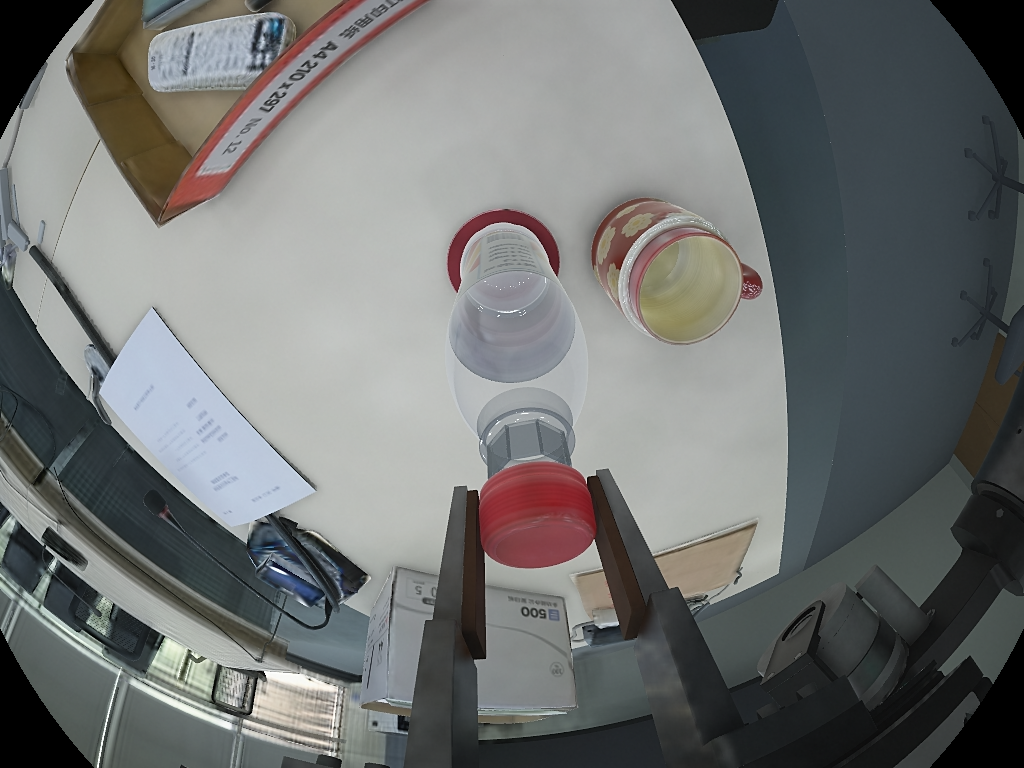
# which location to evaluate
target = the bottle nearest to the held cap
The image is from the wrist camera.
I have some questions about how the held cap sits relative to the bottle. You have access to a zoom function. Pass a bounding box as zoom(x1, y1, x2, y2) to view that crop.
zoom(470, 410, 620, 560)
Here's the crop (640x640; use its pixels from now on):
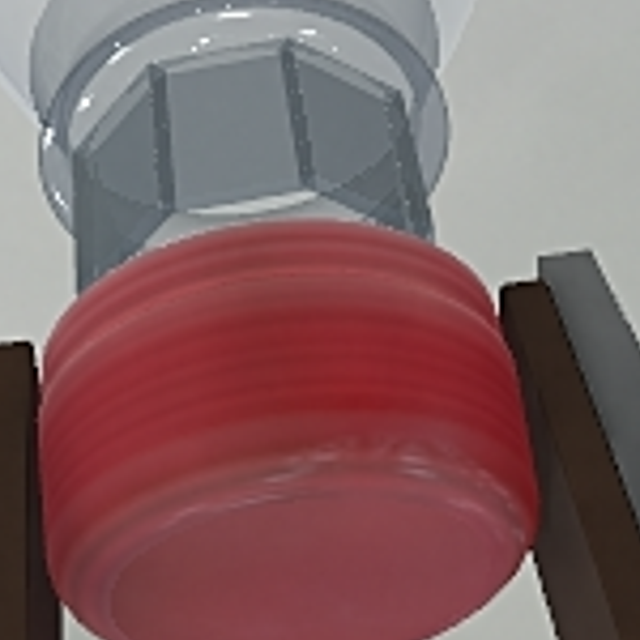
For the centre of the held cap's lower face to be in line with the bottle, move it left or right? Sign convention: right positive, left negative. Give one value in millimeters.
0.1
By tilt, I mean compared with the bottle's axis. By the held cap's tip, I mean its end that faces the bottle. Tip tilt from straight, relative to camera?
3.8° toward the camera.
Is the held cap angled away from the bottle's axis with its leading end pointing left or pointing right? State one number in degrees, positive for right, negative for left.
-0.3
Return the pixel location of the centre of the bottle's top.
[266, 308]
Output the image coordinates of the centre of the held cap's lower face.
[271, 360]
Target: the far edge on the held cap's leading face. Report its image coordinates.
[285, 475]
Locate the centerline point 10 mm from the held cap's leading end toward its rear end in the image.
[287, 482]
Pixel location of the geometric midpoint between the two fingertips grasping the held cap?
[273, 390]
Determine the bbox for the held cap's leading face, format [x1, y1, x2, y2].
[40, 213, 497, 479]
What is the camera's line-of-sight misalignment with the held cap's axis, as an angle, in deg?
55.3
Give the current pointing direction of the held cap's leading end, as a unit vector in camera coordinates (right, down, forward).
[-0.07, -0.62, 0.78]
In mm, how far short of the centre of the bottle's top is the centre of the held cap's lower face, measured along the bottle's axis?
4.3 mm
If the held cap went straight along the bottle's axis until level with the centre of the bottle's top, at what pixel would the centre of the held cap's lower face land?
[265, 314]
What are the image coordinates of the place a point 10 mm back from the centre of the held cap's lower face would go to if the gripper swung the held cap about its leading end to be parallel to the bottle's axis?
[285, 477]
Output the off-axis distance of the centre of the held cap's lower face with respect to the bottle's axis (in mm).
0.6
